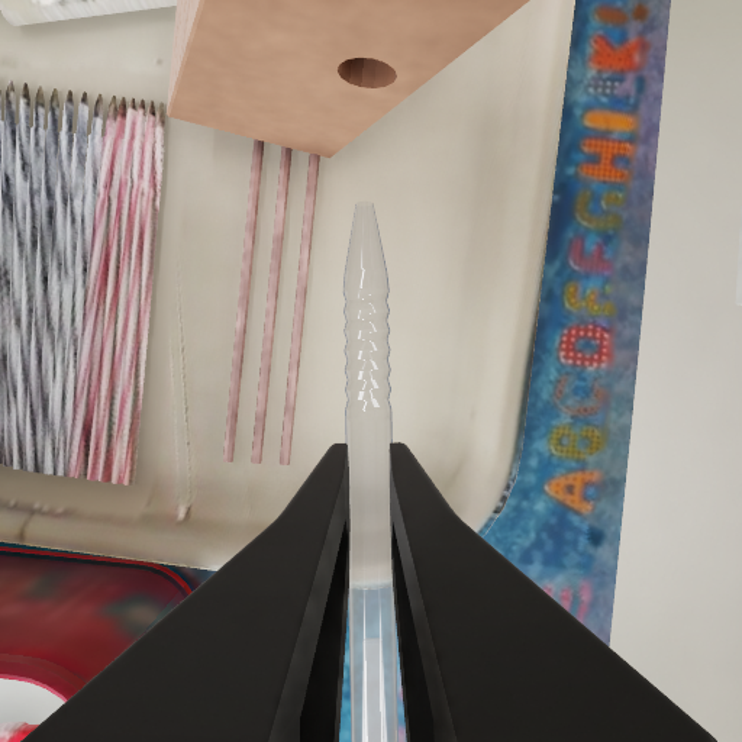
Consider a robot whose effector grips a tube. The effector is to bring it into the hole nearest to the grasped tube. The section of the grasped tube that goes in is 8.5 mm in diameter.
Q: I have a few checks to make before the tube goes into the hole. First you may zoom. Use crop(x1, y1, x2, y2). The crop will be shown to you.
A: crop(210, 30, 550, 370)
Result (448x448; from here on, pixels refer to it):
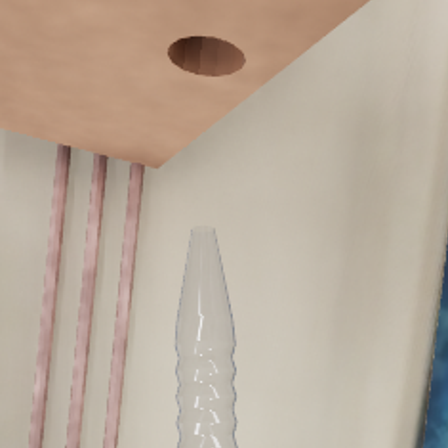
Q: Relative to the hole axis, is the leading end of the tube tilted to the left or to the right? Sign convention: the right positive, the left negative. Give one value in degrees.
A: -6.7
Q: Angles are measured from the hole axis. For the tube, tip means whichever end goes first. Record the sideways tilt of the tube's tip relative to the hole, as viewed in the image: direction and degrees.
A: Left, 6.7°
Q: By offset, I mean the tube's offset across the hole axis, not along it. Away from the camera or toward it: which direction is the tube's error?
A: Away from the camera.
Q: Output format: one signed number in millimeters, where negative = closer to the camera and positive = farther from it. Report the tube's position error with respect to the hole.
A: 3.9
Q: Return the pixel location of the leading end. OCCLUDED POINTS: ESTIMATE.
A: (203, 228)
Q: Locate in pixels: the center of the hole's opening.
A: (206, 57)
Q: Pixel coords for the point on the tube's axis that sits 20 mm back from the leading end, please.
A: (205, 358)
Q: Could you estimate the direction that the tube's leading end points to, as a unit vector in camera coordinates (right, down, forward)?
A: [-0.02, -1.00, 0.00]
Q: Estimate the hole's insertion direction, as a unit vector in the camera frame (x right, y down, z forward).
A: [0.10, -1.00, -0.01]
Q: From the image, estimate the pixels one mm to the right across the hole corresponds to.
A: 6.7
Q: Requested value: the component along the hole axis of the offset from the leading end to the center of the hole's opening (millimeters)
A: 24.4 mm
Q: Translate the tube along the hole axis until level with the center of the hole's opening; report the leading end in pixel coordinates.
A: (218, 71)
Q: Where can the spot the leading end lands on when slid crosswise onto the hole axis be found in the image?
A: (190, 220)
